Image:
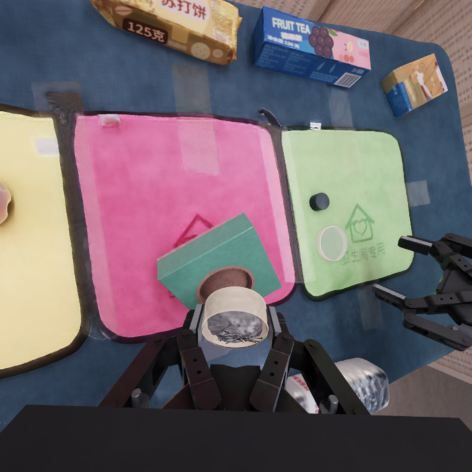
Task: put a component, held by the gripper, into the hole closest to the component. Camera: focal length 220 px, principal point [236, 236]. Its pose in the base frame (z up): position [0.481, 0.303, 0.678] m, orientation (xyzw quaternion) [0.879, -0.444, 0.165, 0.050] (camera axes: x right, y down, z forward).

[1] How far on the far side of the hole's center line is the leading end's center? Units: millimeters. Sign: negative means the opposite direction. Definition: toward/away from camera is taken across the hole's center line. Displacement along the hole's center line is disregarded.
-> -10.1
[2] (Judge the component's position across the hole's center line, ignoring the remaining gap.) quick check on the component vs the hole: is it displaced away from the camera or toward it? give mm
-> toward the camera, 10.1 mm
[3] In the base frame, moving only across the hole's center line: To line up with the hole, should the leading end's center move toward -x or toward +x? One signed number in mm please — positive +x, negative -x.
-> -5.3
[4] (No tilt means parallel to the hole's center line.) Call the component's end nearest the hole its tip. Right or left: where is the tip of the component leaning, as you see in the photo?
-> right
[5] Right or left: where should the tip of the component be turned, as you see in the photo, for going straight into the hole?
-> left
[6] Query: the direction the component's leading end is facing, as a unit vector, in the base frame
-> [0.66, 0.14, -0.74]
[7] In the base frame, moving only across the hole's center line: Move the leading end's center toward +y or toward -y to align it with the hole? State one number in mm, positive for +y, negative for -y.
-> -6.7
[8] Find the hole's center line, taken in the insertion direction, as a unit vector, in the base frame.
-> [0.45, 0.36, -0.82]
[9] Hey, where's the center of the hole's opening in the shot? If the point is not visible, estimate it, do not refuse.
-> [226, 289]
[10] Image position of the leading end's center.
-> [235, 307]
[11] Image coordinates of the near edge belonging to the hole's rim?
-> [219, 270]
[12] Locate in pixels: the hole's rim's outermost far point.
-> [232, 305]
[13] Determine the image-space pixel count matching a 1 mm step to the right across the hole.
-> 0.9
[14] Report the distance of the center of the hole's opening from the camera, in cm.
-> 25.1 cm
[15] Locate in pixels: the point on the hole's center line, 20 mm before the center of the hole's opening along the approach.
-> [231, 303]
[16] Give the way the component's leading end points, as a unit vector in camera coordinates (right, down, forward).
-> [0.02, -0.57, 0.82]
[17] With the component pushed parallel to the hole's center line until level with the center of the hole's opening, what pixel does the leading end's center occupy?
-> [226, 282]
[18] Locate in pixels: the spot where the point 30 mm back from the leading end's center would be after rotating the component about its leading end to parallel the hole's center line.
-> [245, 334]
